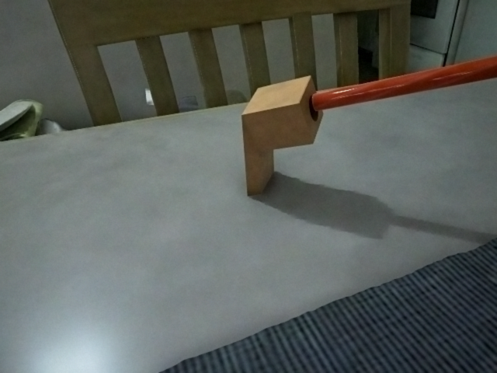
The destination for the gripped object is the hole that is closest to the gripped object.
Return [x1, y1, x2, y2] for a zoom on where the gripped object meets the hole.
[270, 60, 370, 160]
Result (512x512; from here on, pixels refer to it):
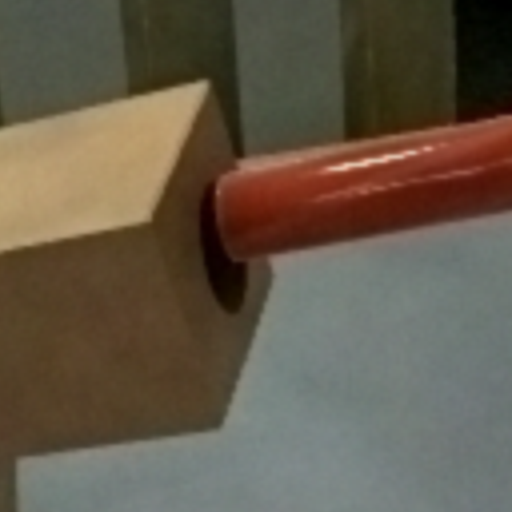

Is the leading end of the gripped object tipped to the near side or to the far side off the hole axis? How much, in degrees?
Near side, 1°

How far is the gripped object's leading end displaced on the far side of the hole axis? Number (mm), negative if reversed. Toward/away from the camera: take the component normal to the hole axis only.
-2.5

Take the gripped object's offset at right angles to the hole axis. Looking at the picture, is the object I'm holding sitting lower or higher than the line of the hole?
higher
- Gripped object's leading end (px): (228, 219)
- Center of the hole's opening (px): (224, 248)
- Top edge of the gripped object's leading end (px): (221, 175)
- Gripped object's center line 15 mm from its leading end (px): (382, 189)
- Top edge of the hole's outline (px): (213, 180)
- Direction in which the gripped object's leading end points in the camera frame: [-0.88, 0.08, 0.47]
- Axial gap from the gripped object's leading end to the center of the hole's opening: 1.8 mm
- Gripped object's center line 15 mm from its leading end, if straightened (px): (381, 188)
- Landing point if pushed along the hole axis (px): (211, 222)
